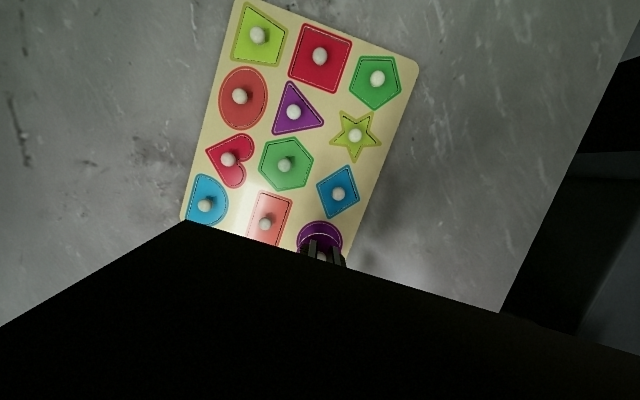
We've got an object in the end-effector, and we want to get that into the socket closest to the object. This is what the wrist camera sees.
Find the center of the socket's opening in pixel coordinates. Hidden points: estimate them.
(319, 243)
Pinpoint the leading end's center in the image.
(318, 255)
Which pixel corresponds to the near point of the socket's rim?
(319, 223)
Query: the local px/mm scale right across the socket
0.9
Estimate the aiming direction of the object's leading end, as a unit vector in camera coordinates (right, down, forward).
[-0.04, -0.08, 1.00]
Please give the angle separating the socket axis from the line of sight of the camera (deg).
20
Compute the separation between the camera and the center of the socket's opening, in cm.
23.6 cm
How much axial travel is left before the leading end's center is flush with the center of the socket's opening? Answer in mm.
Hard to tell from this far: about 7 to 32 mm. A closer look would settle it.
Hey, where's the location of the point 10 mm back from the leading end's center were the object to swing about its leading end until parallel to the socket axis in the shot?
(318, 259)
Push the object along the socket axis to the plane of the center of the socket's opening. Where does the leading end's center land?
(318, 244)
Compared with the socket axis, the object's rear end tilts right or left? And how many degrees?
2° right
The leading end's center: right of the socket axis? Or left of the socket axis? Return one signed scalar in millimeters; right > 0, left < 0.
-1
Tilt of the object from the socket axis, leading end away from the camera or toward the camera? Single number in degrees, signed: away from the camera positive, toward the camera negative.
4
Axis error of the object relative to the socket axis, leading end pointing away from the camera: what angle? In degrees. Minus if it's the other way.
4
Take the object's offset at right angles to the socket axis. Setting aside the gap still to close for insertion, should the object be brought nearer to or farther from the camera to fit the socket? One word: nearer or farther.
nearer
